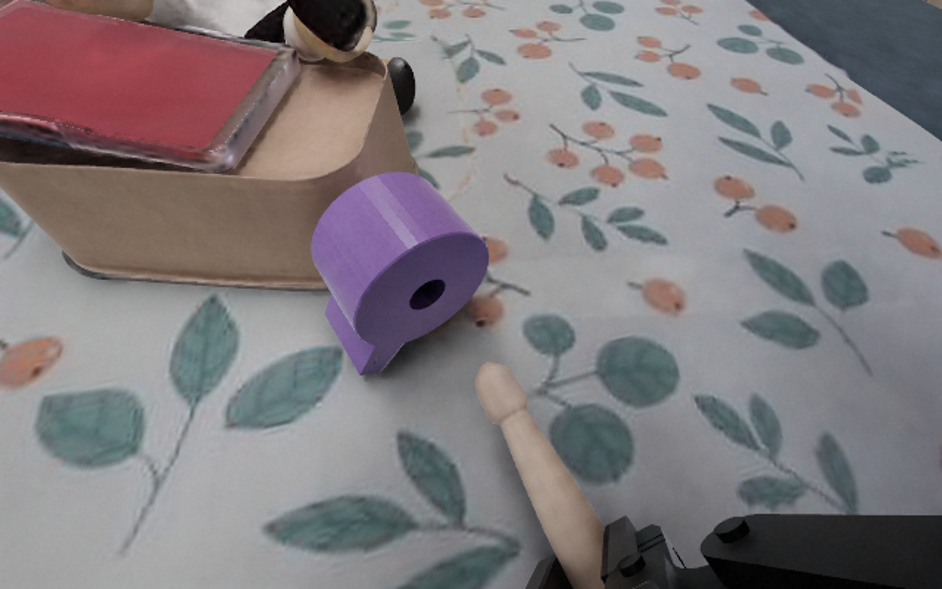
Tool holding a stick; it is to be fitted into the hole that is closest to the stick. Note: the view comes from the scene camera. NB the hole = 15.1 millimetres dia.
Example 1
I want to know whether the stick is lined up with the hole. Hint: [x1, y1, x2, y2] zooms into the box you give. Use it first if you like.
[370, 230, 650, 510]
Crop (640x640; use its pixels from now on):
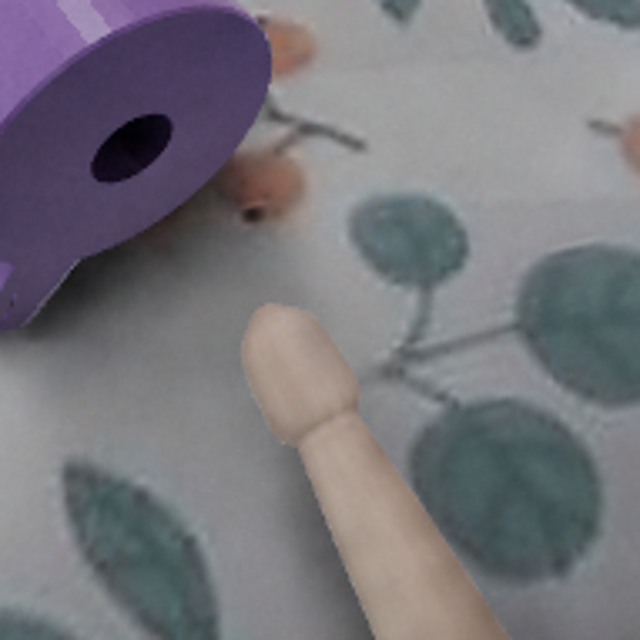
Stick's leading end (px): [261, 309]
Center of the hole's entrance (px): [132, 149]
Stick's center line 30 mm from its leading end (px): [370, 505]
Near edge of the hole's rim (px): [117, 129]
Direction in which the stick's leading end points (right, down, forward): [-0.46, -0.78, 0.41]
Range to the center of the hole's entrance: 13.8 cm
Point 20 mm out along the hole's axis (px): [204, 244]
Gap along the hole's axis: 31.6 mm
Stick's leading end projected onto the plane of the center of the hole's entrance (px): [146, 157]
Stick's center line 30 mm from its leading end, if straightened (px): [396, 486]
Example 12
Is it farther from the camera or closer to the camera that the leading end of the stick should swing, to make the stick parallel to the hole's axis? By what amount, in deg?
Farther, 2°
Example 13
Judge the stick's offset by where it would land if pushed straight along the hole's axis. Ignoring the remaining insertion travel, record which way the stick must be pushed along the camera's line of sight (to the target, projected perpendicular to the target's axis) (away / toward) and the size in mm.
Toward, 4.7 mm
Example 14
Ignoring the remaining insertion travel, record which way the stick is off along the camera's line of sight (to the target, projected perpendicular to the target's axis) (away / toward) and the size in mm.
Away, 4.7 mm
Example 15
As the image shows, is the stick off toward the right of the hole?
Yes
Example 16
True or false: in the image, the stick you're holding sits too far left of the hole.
False
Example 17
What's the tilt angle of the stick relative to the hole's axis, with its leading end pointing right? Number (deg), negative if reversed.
+8
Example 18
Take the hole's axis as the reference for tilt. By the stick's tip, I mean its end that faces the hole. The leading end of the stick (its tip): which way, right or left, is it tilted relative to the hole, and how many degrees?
Right, 8°
